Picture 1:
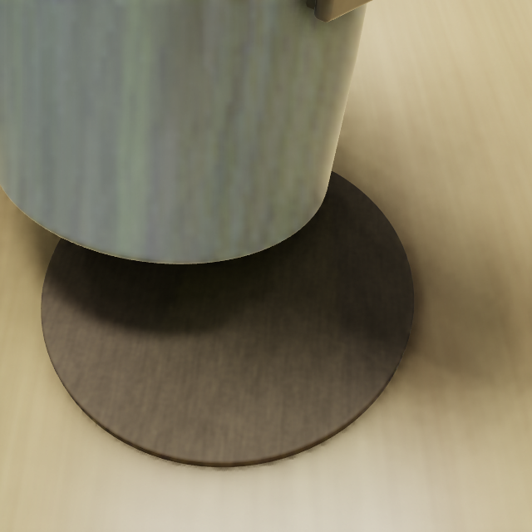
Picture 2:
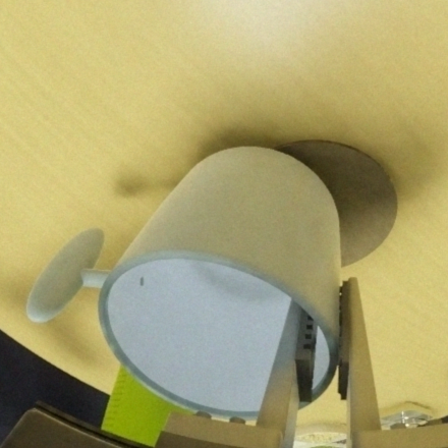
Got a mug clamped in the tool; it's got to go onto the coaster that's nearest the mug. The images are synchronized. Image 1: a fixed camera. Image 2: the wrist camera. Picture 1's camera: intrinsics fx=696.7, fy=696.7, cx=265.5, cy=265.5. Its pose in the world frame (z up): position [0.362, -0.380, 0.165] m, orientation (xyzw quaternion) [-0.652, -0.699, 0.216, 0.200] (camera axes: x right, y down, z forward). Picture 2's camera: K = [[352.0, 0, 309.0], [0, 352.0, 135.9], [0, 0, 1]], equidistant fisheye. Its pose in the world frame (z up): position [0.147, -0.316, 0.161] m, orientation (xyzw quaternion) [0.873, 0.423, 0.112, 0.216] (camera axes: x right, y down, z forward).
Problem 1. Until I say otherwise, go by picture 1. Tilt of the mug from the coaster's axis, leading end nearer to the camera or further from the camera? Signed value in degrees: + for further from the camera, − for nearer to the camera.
-11.4
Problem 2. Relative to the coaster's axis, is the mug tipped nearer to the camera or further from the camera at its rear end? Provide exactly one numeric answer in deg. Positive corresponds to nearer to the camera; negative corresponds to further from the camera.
-11.4
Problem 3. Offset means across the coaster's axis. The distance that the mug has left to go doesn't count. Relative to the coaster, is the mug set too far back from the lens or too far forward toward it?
Too far back from the lens, 31.0 mm.
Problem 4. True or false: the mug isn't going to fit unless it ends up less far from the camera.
True
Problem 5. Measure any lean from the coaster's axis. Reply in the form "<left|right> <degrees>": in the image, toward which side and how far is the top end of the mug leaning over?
right 11.5
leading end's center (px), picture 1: (166, 154)
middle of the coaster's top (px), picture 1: (228, 280)
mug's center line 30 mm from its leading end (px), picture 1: (174, 53)
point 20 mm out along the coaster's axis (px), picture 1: (224, 237)
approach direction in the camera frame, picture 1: [0.00, 0.56, 0.83]
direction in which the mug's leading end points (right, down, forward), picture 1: [-0.16, 0.72, 0.67]
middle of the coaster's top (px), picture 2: (313, 217)
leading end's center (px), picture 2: (254, 227)
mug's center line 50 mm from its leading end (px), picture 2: (235, 281)
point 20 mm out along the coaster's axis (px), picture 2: (313, 241)
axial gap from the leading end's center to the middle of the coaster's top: 19.3 mm
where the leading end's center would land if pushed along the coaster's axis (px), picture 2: (257, 204)
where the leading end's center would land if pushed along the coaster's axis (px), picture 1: (174, 199)
